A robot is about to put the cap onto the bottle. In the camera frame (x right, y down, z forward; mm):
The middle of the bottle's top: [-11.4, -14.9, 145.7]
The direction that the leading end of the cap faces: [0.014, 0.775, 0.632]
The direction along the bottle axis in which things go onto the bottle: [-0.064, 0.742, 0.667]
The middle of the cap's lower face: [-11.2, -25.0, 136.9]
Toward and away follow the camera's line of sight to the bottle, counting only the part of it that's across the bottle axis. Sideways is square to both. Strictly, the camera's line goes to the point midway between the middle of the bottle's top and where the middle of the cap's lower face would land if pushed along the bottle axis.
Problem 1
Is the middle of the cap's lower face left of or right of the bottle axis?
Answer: Left

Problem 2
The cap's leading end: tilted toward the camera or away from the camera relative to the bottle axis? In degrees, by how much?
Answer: 3° toward

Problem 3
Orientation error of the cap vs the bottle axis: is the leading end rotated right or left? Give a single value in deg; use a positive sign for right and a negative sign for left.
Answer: 4
